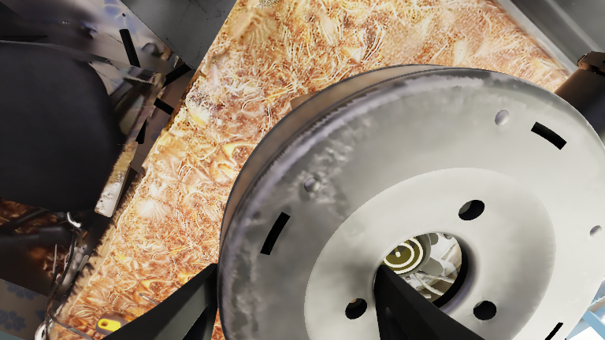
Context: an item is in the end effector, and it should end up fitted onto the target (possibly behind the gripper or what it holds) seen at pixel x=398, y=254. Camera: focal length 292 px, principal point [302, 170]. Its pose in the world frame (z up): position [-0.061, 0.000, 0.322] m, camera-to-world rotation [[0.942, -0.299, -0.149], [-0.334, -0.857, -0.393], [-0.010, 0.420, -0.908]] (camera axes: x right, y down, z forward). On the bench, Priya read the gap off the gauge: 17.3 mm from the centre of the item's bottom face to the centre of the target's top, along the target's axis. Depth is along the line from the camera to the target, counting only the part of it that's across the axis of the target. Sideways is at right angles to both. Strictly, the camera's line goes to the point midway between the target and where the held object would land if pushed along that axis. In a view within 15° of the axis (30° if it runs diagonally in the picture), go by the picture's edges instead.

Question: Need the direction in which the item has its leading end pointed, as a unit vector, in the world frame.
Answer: [-0.19, -0.05, -0.98]

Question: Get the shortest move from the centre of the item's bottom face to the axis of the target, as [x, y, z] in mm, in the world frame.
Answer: [1.3, -21.5, 0.0]

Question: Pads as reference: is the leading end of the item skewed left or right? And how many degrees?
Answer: 8.8° left

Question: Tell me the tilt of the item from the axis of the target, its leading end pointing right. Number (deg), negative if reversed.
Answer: -11.0

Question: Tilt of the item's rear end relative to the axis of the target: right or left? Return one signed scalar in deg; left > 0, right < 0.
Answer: -11.0

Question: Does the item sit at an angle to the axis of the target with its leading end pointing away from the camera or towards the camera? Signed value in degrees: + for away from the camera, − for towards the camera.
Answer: +1.6

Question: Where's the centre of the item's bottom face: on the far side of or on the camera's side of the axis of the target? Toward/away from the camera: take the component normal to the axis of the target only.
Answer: Camera's side

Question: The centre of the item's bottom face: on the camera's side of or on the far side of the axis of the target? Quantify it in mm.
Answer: 21.5 mm to the camera's side
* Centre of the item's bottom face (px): [396, 246]
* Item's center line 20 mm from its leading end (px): [420, 275]
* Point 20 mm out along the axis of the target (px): [410, 283]
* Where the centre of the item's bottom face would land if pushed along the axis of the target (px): [387, 223]
